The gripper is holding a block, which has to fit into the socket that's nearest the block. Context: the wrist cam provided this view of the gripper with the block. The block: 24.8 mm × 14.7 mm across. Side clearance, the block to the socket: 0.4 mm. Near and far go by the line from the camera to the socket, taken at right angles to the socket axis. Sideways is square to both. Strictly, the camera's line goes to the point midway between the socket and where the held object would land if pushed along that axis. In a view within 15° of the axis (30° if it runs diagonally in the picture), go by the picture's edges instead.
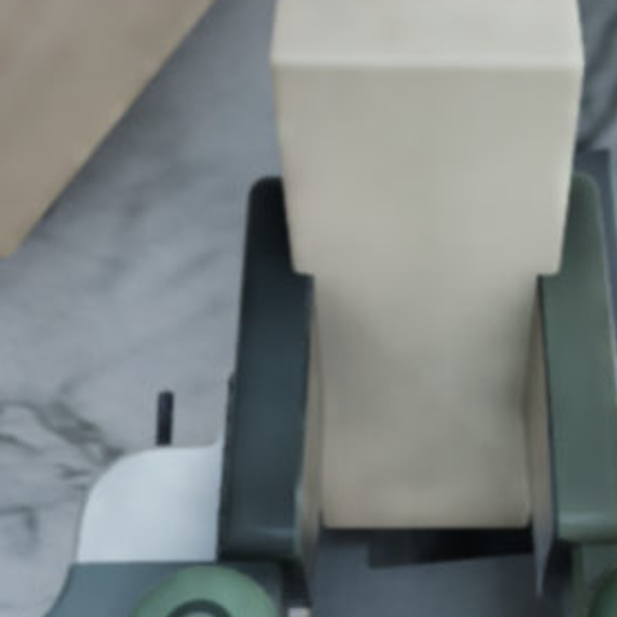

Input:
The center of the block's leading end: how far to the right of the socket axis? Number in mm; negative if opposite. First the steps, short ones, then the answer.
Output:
Leading end at [425, 475], socket at [467, 501]
Gap along the axis ≈ 6.9 mm
Pushed straight in, it lands at [438, 501]
Its miss has a component of 25.7 px to the left
Scale that way ≈ 7.91 px/mm
Offset = 25.7 / 7.91 = 3.2 mm
Answer: -3.2
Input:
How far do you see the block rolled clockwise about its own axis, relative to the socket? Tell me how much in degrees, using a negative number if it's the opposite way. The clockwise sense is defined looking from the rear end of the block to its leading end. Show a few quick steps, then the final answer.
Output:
Across its leading end, its midline runs from [325, 476] to [525, 475]
Matched to the socket, that would run from [325, 474] to [525, 477]
So it's rolled about 1° anticlockwise
Answer: -1
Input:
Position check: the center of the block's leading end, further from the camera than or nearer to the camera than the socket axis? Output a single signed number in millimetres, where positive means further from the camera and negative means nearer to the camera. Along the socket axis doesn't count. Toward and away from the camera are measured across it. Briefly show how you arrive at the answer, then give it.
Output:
Leading end at [425, 475], socket at [467, 501]
Gap along the axis ≈ 6.9 mm
Pushed straight in, it lands at [438, 501]
Its miss has a component of 12.9 px further from the camera
Scale that way ≈ 6.99 px/mm
Offset = 12.9 / 6.99 = 1.8 mm
Answer: 1.8
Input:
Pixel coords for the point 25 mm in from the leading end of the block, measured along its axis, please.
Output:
[426, 359]
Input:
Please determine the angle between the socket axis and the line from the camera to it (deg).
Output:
30°
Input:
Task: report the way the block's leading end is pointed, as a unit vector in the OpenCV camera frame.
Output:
[-0.02, 0.70, 0.72]
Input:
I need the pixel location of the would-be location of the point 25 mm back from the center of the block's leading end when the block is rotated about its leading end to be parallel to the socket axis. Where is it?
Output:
[370, 366]
